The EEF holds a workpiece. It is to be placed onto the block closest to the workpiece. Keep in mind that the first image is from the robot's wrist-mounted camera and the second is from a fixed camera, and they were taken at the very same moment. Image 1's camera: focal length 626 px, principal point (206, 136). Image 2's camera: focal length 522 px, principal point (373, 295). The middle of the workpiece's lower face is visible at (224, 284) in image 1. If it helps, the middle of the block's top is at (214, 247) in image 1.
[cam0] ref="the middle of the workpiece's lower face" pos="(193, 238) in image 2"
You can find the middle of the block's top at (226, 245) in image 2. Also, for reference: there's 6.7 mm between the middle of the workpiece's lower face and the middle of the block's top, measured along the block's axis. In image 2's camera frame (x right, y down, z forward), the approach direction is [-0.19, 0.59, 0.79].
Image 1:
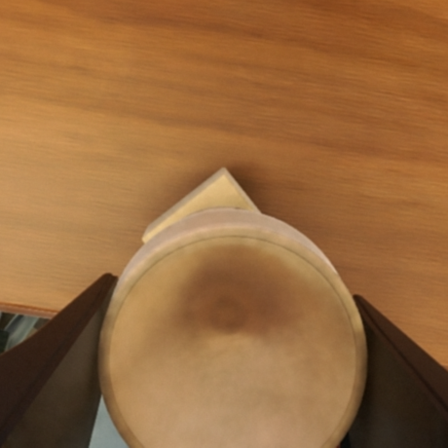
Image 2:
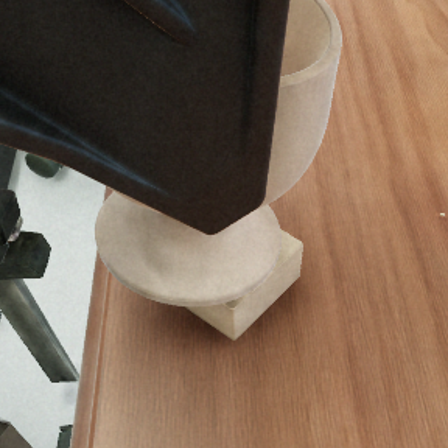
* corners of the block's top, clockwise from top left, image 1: (139, 239), (224, 172), (290, 255), (205, 320)
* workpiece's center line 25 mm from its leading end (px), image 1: (226, 311)
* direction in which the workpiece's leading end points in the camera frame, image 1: [0.00, 0.00, 1.00]
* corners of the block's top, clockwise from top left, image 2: (140, 248), (221, 189), (305, 242), (232, 310)
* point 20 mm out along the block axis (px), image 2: (223, 187)
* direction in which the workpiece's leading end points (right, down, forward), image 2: [-0.28, 0.58, 0.76]
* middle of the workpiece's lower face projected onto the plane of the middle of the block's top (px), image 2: (195, 256)
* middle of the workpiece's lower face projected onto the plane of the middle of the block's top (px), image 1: (223, 276)
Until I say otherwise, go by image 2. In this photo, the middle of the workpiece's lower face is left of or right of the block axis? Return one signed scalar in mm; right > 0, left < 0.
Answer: -8
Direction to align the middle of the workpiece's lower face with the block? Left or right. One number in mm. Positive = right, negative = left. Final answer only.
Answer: +8
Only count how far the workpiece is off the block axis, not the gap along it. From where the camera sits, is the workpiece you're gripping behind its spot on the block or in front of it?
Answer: In front
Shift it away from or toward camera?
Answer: Away
